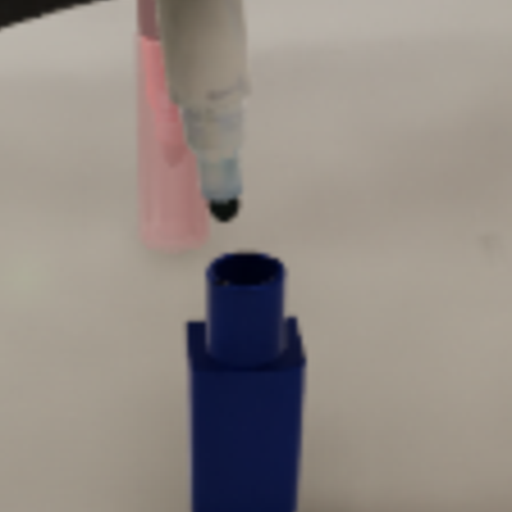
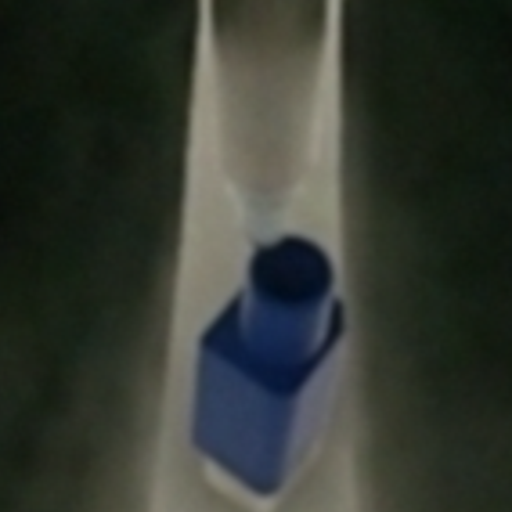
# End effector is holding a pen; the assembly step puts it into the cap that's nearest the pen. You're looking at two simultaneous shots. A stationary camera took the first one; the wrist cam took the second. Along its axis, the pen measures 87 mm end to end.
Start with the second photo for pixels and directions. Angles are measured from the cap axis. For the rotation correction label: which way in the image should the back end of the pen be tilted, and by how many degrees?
Right, 3°

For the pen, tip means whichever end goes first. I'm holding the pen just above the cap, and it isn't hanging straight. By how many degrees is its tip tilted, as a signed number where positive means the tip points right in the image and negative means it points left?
3°

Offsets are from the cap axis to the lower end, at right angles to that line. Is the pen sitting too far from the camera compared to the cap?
No

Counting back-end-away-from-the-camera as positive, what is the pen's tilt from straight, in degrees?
-5 degrees

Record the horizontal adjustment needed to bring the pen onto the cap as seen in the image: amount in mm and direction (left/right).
3.1 mm right
